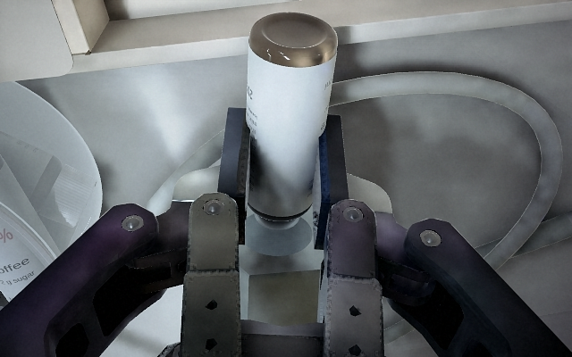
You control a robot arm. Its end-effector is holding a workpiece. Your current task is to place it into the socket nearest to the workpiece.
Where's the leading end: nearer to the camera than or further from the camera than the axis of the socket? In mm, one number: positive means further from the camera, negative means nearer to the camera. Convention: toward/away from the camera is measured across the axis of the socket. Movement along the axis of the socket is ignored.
1.5
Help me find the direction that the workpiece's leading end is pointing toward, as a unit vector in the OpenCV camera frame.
[-0.07, 0.73, 0.68]
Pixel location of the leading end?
(277, 213)
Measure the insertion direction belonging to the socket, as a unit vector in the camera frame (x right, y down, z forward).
[-0.06, 0.84, 0.55]
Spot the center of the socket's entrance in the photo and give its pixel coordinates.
(275, 231)
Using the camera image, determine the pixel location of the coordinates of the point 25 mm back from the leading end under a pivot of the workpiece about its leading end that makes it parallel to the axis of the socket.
(281, 150)
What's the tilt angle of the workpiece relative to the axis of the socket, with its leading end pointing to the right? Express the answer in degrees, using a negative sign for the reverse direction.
-1
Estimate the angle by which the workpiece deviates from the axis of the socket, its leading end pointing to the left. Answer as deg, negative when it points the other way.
1
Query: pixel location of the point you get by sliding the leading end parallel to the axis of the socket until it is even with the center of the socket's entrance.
(276, 229)
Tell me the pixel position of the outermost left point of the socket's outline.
(239, 229)
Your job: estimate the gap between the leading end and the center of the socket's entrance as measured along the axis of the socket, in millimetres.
7.1
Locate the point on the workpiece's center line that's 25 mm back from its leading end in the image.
(282, 158)
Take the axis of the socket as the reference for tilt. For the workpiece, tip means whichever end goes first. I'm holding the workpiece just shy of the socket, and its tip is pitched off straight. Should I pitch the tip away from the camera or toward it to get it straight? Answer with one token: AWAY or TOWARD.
TOWARD
